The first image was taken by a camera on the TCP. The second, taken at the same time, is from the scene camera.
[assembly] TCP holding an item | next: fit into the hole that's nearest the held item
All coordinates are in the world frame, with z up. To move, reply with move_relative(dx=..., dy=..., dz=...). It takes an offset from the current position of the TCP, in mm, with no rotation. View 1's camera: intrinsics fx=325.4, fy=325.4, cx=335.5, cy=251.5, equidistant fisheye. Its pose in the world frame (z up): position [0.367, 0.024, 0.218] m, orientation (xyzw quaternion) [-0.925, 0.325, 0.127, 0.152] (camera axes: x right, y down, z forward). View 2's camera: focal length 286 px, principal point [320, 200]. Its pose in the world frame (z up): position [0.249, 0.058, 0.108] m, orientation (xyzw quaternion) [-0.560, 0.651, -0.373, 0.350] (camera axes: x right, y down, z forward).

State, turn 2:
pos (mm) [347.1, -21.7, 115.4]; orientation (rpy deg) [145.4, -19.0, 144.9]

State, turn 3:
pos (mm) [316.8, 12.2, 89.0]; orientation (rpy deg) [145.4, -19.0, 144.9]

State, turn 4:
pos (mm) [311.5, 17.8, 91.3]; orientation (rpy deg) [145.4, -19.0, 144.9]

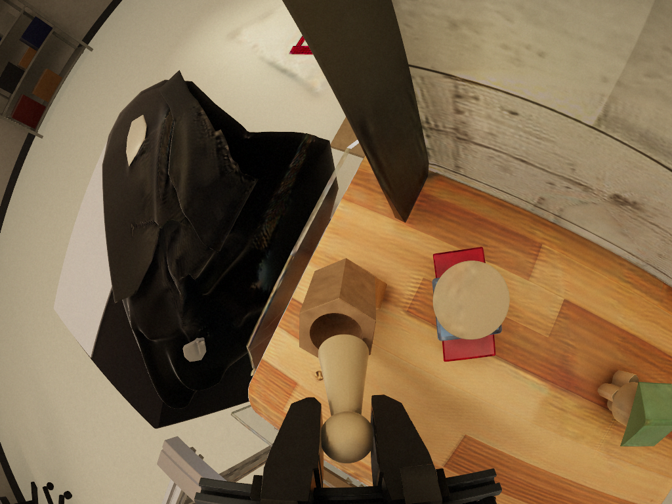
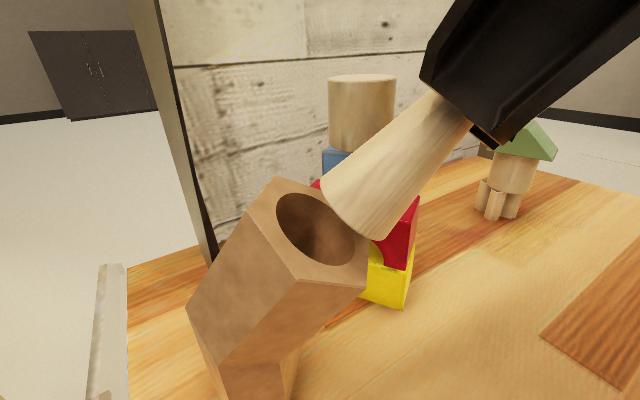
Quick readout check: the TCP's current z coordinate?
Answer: 91.3
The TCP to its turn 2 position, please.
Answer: move_relative(dx=35.6, dy=-39.5, dz=24.1)
